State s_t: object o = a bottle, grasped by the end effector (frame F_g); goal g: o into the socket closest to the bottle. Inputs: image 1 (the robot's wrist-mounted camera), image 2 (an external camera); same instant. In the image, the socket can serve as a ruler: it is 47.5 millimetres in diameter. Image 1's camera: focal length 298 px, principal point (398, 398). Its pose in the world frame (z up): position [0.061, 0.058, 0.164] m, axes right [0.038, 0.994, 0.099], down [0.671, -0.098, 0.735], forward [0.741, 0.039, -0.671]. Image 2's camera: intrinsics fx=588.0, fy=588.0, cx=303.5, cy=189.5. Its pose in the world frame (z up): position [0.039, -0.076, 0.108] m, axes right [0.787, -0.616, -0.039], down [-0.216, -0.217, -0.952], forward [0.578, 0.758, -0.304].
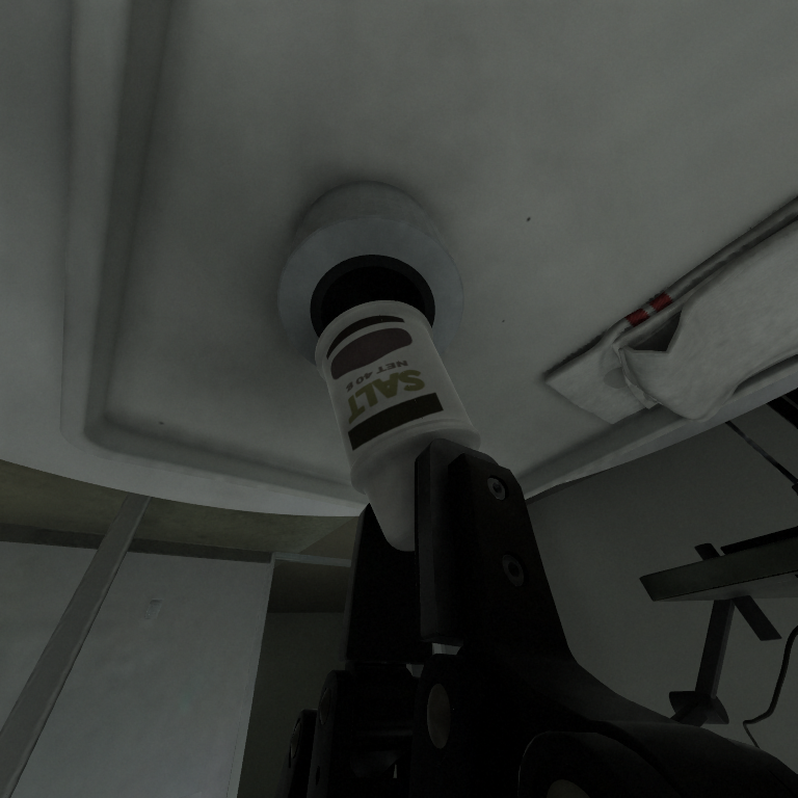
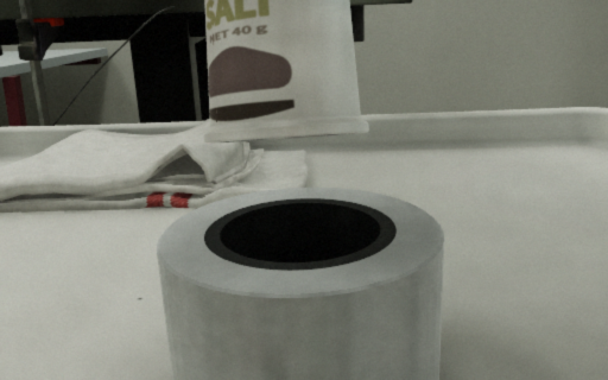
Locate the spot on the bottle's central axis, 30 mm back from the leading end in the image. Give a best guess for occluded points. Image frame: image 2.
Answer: (279, 29)
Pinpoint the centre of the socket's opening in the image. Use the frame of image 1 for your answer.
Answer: (374, 318)
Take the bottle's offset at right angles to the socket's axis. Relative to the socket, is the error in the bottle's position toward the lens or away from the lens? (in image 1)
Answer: Toward the lens
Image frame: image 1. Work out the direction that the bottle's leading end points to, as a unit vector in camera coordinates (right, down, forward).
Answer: [-0.30, -0.77, 0.56]
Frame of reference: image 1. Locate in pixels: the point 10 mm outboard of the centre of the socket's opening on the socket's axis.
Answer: (375, 330)
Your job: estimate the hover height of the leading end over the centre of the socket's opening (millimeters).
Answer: 28 mm
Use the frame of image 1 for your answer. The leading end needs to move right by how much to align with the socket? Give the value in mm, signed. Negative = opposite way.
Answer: 0
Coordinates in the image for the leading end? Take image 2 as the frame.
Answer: (286, 138)
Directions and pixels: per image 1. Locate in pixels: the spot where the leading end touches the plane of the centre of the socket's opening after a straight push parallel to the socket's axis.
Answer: (372, 311)
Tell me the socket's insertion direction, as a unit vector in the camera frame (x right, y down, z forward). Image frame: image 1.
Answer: [-0.10, -0.74, 0.67]
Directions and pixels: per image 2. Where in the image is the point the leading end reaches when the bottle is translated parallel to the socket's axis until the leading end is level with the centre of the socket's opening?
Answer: (291, 232)
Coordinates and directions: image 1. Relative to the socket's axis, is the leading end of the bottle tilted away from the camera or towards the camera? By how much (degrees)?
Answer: towards, 6°
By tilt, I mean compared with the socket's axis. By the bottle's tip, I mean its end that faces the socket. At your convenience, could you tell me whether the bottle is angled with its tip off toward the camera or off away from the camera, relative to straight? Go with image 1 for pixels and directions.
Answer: Toward
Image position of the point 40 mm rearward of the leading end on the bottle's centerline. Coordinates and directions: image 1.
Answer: (408, 438)
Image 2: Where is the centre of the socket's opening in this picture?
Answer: (300, 228)
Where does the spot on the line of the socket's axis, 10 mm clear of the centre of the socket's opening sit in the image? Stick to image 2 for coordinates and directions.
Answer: (298, 197)
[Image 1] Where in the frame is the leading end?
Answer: (375, 351)
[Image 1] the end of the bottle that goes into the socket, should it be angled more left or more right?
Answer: right
